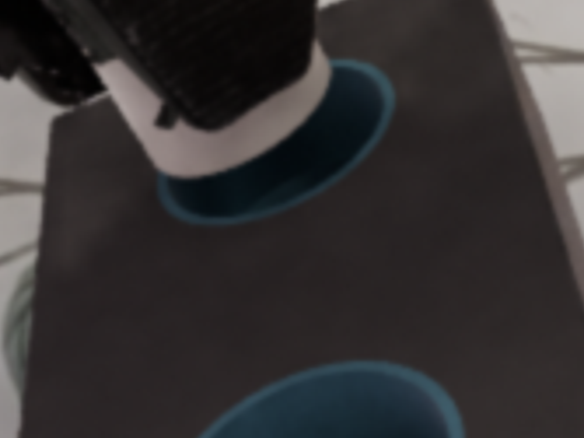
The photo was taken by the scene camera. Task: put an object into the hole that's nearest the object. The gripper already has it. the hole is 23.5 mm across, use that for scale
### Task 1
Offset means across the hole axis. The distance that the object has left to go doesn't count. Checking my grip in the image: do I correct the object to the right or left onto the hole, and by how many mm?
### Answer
Right, 1.7 mm
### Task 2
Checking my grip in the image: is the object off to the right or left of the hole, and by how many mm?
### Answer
Left, 1.7 mm
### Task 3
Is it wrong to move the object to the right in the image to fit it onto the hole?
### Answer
No
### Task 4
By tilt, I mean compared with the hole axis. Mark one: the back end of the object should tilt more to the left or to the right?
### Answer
right
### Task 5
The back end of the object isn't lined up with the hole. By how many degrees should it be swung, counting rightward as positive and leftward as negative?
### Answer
+3°
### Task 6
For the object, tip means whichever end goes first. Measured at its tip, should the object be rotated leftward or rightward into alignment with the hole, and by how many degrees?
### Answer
Leftward, 3°
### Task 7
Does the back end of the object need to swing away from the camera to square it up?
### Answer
No
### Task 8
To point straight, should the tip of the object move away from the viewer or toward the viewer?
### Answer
away
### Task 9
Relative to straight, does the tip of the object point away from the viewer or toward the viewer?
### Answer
toward
